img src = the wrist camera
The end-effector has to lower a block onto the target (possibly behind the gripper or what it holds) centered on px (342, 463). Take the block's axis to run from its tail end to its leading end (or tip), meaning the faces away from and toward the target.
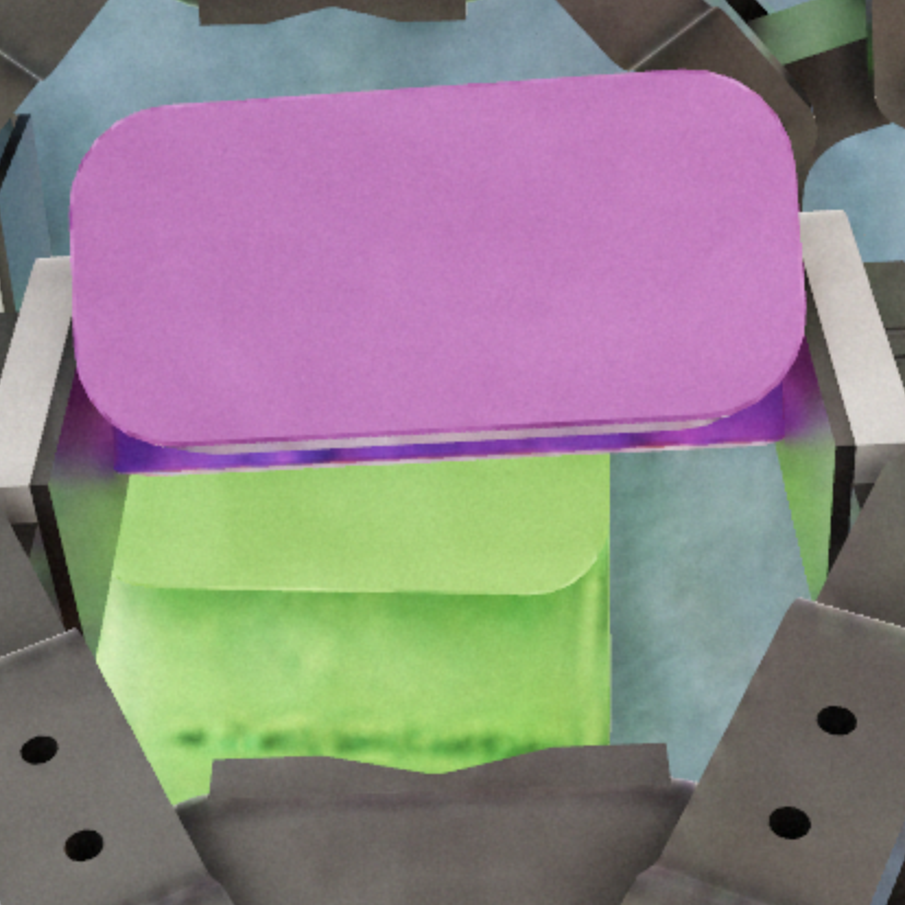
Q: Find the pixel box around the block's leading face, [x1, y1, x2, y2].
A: [133, 138, 764, 476]
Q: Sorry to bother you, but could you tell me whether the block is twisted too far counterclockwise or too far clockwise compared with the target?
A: Counterclockwise
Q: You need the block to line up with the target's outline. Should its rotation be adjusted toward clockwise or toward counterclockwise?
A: It should be adjusted toward clockwise.
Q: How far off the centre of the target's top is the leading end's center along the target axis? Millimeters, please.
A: Hard to tell from nearly end-on: about 12 to 35 mm. A side view would help.
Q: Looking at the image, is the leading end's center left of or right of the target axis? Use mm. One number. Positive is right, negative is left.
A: 11.9
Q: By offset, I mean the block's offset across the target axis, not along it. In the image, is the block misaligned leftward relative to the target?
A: No
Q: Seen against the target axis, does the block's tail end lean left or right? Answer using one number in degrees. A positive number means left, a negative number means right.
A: 1
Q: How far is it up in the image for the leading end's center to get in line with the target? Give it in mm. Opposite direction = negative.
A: -15.8
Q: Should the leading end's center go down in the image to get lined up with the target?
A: yes
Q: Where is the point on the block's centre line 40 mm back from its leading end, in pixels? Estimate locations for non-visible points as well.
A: x=427, y=263
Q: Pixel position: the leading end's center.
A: x=442, y=308
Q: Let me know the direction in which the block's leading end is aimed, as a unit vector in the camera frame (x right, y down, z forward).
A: [0.09, 0.09, 0.99]
